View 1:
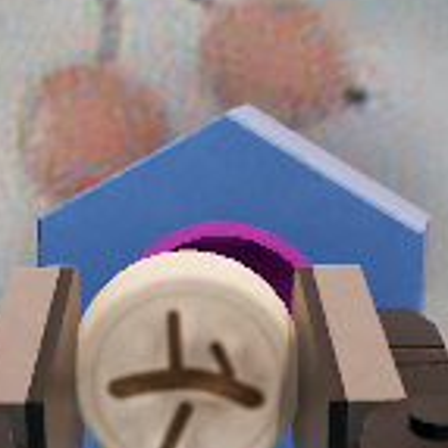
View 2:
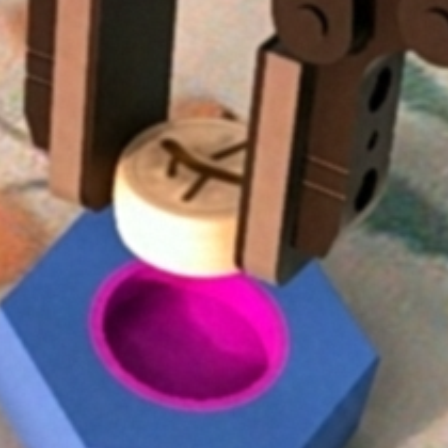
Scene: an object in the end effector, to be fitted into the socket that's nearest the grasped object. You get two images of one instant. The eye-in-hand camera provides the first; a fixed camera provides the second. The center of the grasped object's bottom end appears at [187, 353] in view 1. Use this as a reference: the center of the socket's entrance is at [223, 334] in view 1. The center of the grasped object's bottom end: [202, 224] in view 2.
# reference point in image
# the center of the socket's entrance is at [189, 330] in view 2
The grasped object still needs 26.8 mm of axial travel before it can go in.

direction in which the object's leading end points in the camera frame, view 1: [0.01, -0.25, 0.97]
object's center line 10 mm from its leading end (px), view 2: [204, 168]
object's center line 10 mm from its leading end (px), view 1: [186, 382]
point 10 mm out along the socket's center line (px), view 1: [209, 351]
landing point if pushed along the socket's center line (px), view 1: [228, 308]
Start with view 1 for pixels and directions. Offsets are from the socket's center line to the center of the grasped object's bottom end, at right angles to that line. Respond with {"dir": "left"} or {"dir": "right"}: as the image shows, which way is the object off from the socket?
{"dir": "right"}
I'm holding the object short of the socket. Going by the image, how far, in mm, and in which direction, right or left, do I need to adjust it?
0.7 mm, left
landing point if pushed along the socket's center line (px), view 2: [173, 342]
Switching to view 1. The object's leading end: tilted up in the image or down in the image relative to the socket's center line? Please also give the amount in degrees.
up, 5 degrees
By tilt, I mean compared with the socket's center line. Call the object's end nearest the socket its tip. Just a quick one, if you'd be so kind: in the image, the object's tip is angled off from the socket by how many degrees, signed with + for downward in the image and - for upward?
-5°
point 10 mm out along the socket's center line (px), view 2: [200, 287]
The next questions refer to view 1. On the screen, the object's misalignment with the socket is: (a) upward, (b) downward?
(a) upward
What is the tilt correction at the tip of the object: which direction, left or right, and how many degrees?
Right, 11°
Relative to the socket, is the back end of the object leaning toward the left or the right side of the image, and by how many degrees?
Toward the right side, 11 degrees
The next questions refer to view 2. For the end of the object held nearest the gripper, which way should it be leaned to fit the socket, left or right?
right
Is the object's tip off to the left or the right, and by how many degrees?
The right, 9°
